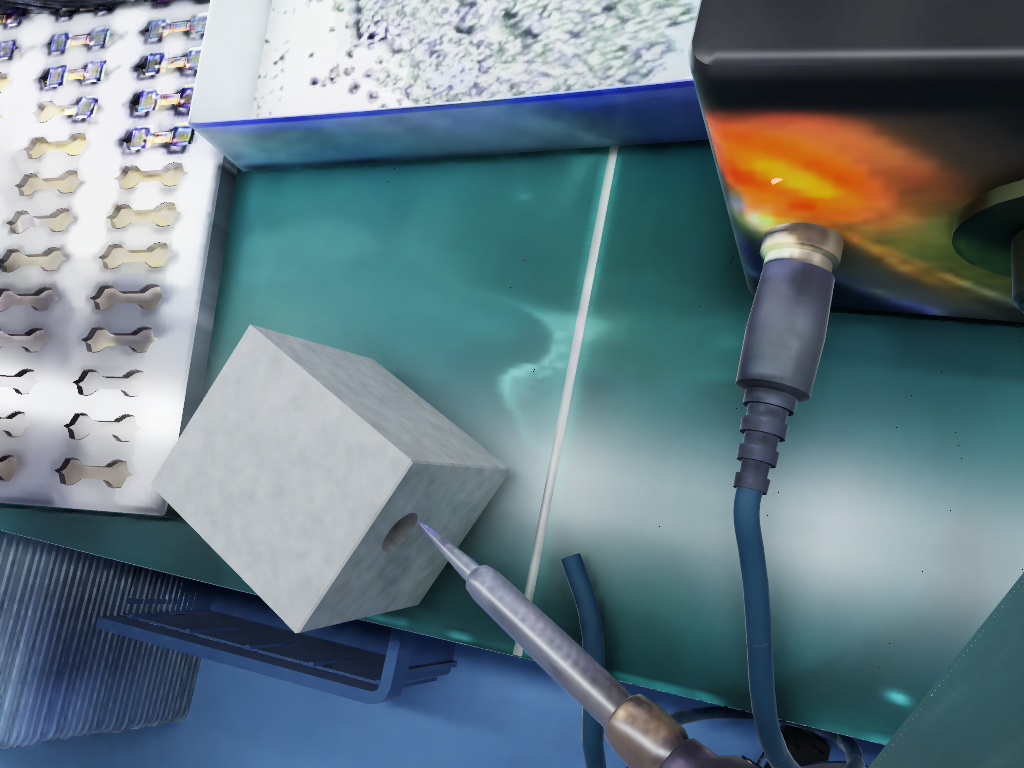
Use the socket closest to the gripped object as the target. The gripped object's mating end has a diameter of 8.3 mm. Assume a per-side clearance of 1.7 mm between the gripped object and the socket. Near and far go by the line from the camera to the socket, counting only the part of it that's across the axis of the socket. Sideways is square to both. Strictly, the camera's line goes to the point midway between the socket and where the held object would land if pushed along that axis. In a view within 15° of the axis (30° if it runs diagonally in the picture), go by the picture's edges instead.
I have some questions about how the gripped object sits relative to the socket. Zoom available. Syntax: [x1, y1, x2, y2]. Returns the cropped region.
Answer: [350, 430, 510, 590]
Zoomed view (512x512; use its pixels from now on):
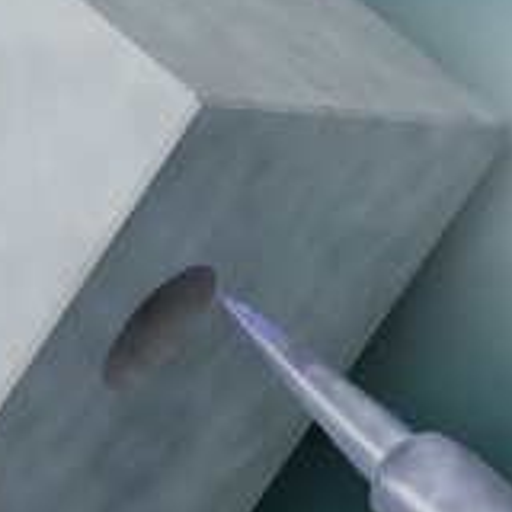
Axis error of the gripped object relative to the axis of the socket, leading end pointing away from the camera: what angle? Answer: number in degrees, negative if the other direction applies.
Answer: 12
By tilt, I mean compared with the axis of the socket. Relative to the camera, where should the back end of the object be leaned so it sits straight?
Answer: Away from the camera
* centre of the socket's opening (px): (160, 327)
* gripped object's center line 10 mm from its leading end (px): (302, 372)
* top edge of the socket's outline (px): (212, 267)
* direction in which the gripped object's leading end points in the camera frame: [-0.67, -0.48, 0.57]
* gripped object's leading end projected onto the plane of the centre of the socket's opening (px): (202, 277)
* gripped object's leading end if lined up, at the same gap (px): (178, 342)
